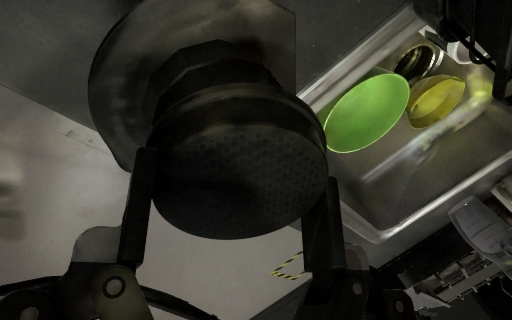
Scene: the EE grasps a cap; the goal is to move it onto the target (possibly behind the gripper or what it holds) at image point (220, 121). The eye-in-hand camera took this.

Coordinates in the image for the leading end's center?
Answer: [237, 159]
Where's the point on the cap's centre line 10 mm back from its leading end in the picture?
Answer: [240, 177]
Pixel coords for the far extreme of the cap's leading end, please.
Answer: [259, 208]
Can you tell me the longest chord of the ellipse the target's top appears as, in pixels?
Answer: 141
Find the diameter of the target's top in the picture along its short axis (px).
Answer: 107
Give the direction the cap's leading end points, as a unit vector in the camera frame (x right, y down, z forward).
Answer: [-0.16, -0.70, 0.70]
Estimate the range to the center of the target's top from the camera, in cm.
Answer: 14.9 cm
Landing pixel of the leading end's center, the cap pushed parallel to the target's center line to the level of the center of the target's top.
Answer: [222, 127]
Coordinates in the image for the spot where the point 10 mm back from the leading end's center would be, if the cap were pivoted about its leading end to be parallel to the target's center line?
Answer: [245, 176]
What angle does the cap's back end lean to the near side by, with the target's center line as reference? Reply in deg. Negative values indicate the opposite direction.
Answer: 6
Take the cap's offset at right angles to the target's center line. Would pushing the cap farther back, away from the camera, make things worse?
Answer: Yes
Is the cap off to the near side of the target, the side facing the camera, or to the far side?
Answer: far
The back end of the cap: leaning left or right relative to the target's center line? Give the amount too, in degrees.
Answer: 11 degrees left
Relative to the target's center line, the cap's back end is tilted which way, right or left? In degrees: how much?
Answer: 11 degrees left
